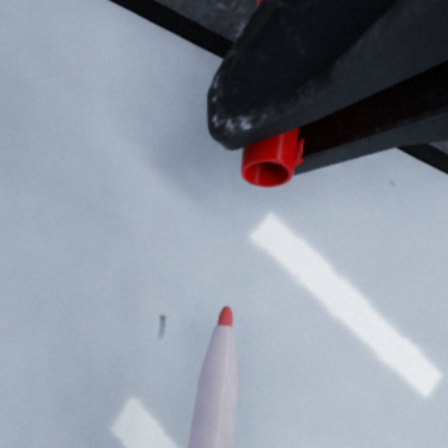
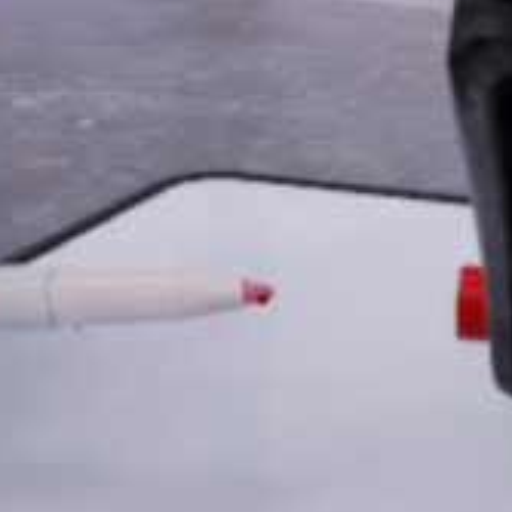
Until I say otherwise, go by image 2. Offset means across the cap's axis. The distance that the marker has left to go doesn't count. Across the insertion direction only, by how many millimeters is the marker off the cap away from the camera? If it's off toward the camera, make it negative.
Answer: +5.0 mm

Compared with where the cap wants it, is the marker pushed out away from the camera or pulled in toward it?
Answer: Pushed out

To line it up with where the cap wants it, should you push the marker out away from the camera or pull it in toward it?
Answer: Pull in

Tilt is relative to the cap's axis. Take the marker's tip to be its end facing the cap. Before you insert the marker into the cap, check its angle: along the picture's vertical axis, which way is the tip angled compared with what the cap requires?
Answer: Up

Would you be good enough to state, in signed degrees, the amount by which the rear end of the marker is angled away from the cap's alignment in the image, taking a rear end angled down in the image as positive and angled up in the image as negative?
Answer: +4°
